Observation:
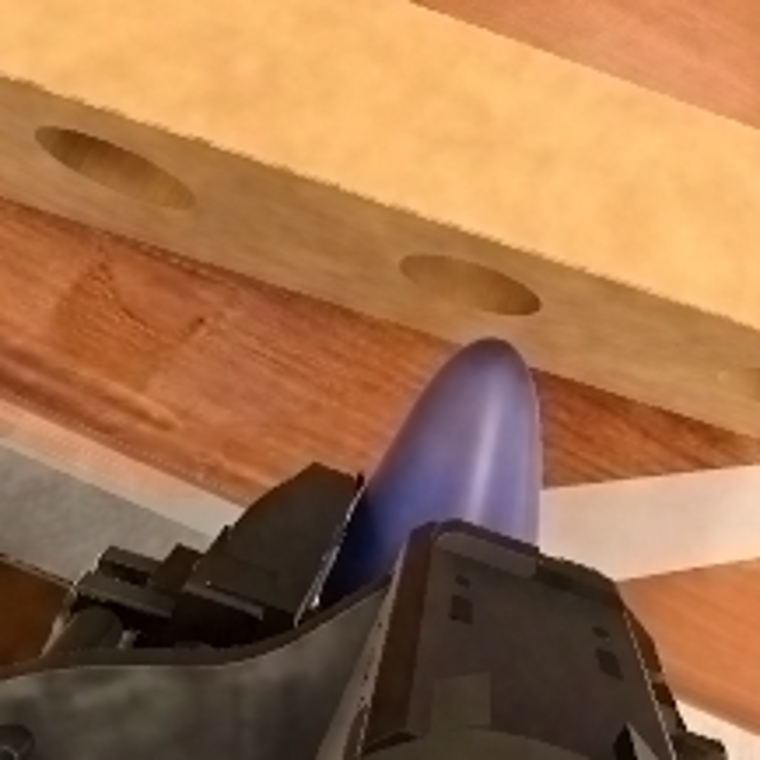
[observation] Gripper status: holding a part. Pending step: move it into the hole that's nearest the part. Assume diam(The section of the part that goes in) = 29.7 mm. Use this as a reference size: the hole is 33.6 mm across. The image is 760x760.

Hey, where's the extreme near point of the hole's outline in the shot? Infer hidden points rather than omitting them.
(475, 263)
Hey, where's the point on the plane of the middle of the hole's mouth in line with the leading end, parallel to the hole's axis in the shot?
(511, 301)
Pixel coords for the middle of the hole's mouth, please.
(469, 286)
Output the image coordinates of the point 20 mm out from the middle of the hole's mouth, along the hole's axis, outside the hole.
(440, 372)
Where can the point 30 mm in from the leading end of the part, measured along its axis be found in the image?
(459, 478)
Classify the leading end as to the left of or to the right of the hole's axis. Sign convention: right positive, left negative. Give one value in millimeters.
10.0
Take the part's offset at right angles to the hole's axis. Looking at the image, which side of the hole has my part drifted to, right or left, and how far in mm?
Right, 10.0 mm
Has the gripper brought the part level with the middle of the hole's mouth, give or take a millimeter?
No
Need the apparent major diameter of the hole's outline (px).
149 px
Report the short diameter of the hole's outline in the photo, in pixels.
44 px
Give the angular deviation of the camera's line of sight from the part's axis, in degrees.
74.6°
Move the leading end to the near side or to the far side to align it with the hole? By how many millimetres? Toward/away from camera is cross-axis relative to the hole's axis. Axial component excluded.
Hard to tell from this view: probably between 4.0 mm to the near side and 7.0 mm to the far side. I'd look again from closer, or from another side.
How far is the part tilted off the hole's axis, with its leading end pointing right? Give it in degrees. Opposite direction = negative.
-1.0
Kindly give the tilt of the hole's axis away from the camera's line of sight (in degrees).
73.2°
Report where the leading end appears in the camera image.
(499, 339)
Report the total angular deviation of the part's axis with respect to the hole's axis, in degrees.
2.0°
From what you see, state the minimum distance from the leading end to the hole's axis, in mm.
10.0 mm
